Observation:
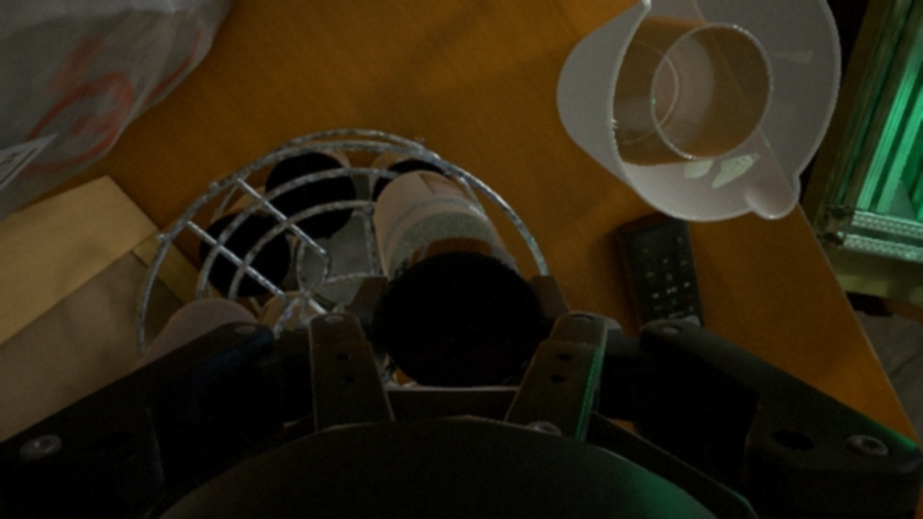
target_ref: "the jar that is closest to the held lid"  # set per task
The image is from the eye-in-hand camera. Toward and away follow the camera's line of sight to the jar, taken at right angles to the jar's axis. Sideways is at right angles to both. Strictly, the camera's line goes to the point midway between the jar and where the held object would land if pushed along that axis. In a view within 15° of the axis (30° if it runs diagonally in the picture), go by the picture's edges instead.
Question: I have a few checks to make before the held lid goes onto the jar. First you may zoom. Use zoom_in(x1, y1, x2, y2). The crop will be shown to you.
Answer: zoom_in(300, 120, 600, 420)
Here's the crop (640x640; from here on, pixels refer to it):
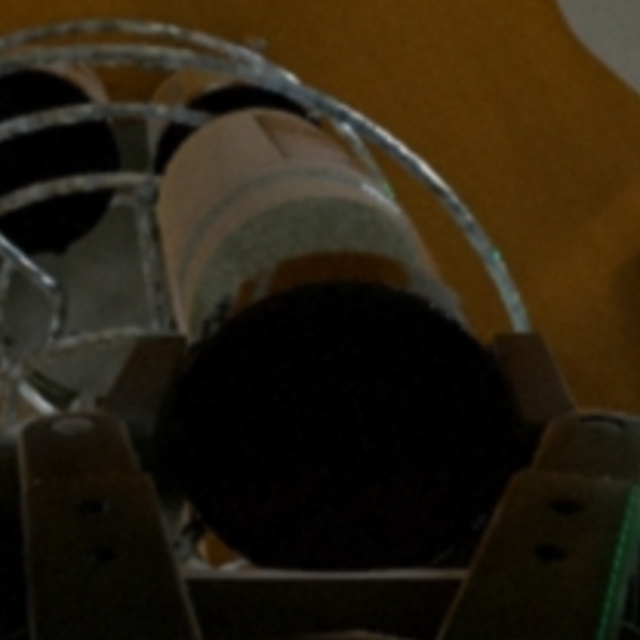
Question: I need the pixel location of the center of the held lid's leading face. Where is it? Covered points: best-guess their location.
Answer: [340, 401]
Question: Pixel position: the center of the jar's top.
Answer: [306, 298]
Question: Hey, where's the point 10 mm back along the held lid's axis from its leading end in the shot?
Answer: [341, 434]
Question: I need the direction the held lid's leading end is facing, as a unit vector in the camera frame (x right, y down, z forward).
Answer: [-0.02, -0.35, 0.93]
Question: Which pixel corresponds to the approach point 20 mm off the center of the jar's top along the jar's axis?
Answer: [326, 334]
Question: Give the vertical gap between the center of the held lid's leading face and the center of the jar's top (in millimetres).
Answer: 30.2
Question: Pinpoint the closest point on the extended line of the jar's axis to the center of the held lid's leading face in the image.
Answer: [338, 355]
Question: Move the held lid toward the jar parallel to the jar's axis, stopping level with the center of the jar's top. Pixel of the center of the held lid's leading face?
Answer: [308, 338]
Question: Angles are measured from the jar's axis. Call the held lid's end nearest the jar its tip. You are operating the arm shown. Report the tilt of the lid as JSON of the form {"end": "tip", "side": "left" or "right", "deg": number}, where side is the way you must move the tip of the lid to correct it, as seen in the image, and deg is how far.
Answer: {"end": "tip", "side": "left", "deg": 10}
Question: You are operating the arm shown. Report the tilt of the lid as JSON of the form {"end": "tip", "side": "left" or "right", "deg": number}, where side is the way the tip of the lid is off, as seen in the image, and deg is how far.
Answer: {"end": "tip", "side": "right", "deg": 10}
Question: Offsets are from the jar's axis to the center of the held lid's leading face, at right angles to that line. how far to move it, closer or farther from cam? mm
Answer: closer, 6.3 mm
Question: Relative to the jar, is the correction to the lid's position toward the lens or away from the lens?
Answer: Toward the lens
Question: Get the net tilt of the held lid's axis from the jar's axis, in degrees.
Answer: 10
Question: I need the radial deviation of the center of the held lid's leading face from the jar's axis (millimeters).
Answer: 6.9
